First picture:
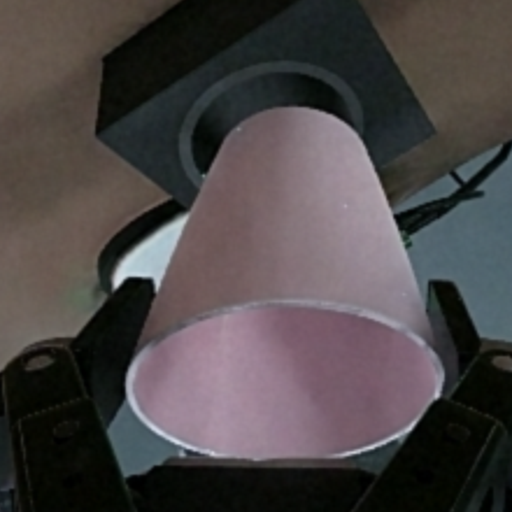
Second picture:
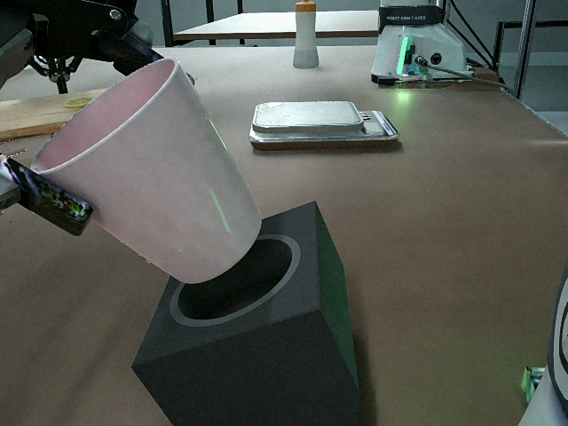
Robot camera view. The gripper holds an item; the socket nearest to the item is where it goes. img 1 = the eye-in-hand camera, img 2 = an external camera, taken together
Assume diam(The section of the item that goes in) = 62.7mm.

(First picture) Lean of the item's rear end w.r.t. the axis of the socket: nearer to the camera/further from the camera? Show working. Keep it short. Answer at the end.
If it were straight, the item would be seen about 43° from end-on
It's seen about 41° from end-on
Its rear end leans 43 - 41 = 2° nearer to the camera, so its leading end points further from the camera
So: Nearer
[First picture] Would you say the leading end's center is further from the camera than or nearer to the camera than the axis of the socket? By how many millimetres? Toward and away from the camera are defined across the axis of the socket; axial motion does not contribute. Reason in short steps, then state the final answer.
The first picture: leading end at (293, 163), socket at (275, 141)
The second picture: leading end at (218, 243), socket at (234, 276)
Let g be the gap along the axis, d the offset away from the first picture's camera, and s the offset to the right in the first picture
s ≈ 4.4 mm
In the first picture it looks 9.5 mm out along the axis: 0.65 g + 0.76 d - 0.01 s = 9.5
In the second picture it looks 18.6 mm out along the axis: 0.89 g - 0.31 d + 0.34 s = 18.6
Solving: g = 18.2 mm, d = -3.0 mm
So: 3.0 mm nearer
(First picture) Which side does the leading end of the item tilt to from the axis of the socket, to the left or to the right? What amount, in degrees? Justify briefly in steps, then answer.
Leading end at (293, 163)
50 mm back along its center line: (290, 277)
If it were straight, that would be at (328, 274)
The difference has a component of 37.2 px to the left
At about 3.43 px/mm, that's 37.2 / 3.43 = 10.8 mm
Its rear end leans asin(10.8 / 50) = 12° that way, so its leading end points to the right
So: 12° right
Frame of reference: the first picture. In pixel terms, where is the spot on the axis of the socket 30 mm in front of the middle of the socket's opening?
(290, 194)
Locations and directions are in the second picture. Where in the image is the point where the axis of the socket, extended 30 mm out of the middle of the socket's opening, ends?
(208, 228)
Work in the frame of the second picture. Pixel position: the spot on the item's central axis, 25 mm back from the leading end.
(189, 209)
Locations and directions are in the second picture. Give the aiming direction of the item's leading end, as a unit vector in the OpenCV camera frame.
[0.50, 0.68, 0.53]
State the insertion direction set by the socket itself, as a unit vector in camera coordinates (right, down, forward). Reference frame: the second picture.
[0.39, 0.83, 0.40]
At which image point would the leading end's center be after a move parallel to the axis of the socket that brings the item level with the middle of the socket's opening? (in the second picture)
(233, 271)
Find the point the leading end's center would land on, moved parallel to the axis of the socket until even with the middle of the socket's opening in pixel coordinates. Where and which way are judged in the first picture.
(284, 133)
